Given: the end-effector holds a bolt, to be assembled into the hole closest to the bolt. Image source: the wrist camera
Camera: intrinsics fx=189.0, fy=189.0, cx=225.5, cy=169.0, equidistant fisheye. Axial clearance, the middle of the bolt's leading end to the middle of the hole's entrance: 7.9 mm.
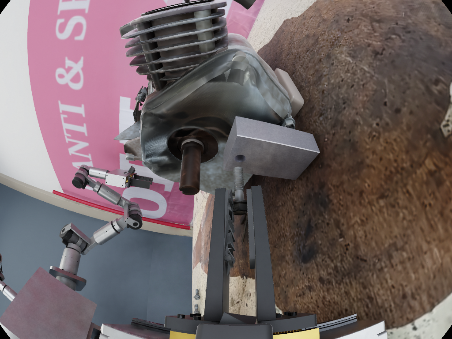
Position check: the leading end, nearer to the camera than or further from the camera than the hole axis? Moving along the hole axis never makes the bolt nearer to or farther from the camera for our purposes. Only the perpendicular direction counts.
further
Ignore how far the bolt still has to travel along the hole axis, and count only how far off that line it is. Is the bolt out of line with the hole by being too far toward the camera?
No
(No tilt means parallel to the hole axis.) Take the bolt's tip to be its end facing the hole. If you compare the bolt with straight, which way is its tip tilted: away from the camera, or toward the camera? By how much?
Toward the camera, 4 degrees
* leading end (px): (238, 169)
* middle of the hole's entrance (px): (240, 158)
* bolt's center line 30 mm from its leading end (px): (239, 203)
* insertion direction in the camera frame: [0.00, -0.81, 0.59]
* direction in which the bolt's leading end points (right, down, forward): [-0.01, -0.85, 0.53]
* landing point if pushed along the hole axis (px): (237, 161)
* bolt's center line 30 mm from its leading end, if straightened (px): (239, 202)
